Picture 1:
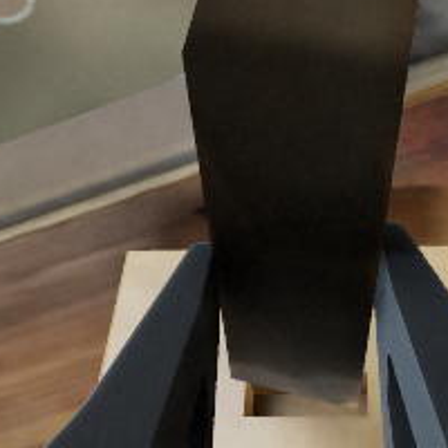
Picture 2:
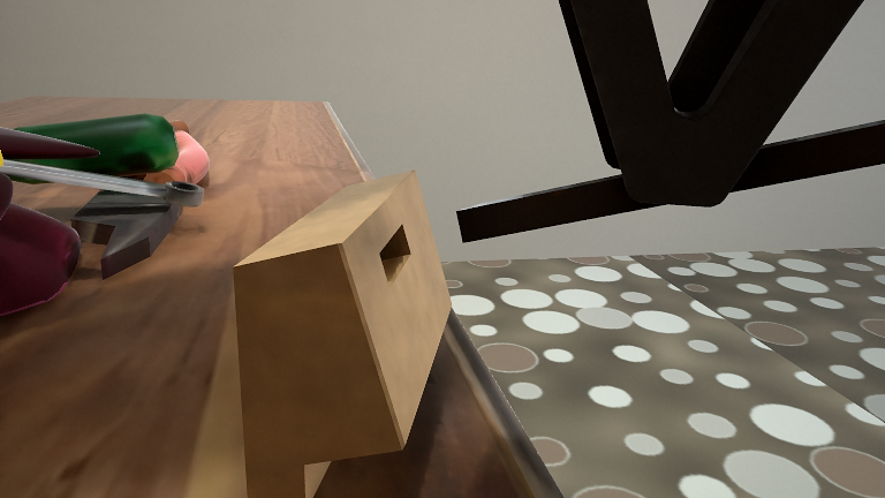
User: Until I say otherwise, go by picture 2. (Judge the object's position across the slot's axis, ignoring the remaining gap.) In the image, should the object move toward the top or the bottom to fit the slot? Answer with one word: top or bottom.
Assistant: bottom
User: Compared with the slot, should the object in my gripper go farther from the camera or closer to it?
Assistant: It should go farther from the camera.
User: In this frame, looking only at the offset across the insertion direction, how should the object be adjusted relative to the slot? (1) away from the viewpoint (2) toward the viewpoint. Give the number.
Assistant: 1
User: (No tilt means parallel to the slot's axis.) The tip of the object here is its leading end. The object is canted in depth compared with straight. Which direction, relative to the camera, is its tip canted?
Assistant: Away from the camera
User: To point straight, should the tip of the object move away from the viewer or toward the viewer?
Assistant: toward
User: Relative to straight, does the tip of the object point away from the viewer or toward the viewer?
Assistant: away
